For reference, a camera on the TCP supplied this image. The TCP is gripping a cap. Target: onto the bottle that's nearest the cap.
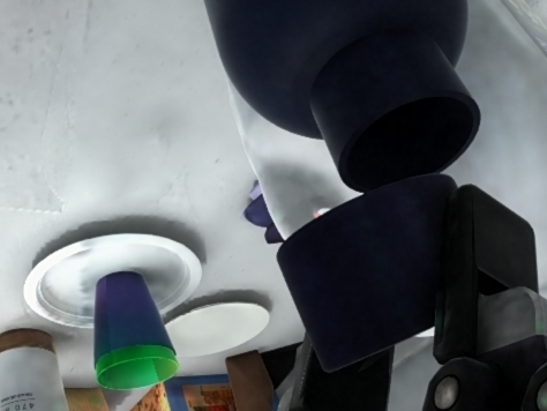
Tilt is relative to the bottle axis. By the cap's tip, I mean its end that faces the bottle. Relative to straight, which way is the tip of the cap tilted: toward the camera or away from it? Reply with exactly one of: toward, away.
toward
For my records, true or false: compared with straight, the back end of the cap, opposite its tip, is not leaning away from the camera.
False
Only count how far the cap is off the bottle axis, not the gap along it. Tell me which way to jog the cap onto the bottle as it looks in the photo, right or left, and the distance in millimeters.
Right, 16.7 millimeters
